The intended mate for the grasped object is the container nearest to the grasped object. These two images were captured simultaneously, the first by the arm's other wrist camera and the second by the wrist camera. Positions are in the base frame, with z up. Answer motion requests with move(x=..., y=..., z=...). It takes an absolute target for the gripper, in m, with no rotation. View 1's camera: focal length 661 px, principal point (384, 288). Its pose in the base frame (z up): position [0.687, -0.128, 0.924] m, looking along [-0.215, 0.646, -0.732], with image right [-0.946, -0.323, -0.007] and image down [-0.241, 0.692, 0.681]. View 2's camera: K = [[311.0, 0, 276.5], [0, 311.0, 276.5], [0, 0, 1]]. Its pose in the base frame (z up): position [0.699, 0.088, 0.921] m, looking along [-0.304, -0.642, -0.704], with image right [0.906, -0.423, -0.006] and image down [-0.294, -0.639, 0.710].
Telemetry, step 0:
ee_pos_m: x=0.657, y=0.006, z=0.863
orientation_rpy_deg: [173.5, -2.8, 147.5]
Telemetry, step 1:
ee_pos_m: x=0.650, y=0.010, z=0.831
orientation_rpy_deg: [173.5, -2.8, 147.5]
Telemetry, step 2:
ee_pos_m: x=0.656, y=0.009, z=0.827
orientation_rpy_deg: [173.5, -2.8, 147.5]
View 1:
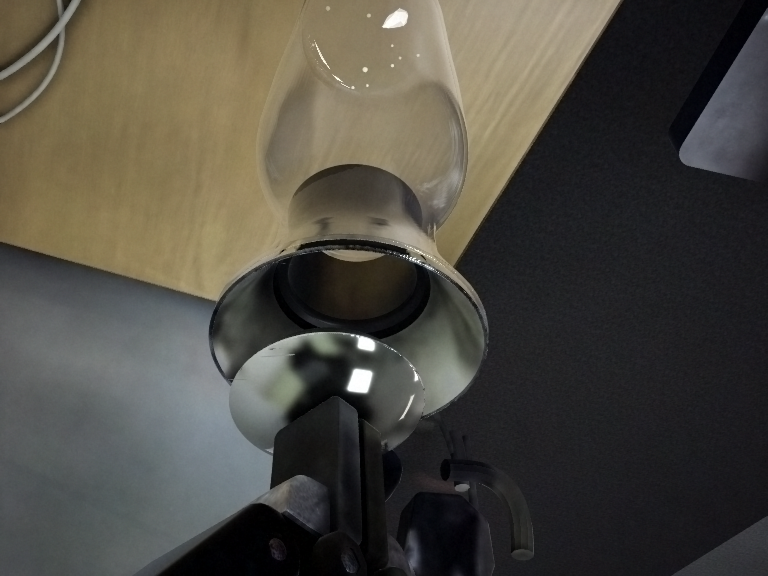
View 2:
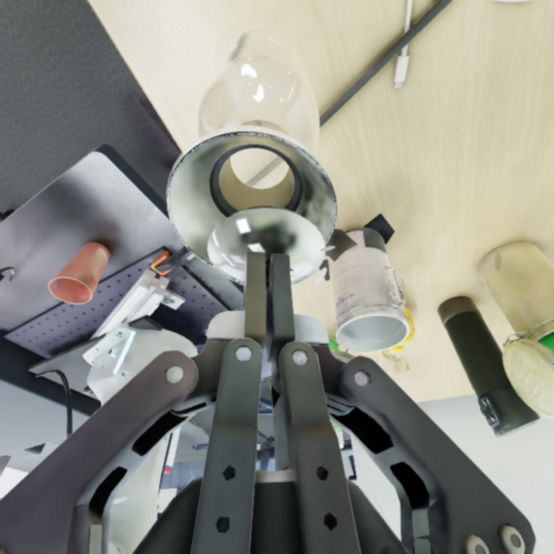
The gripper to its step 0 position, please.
move(x=0.657, y=0.006, z=0.863)
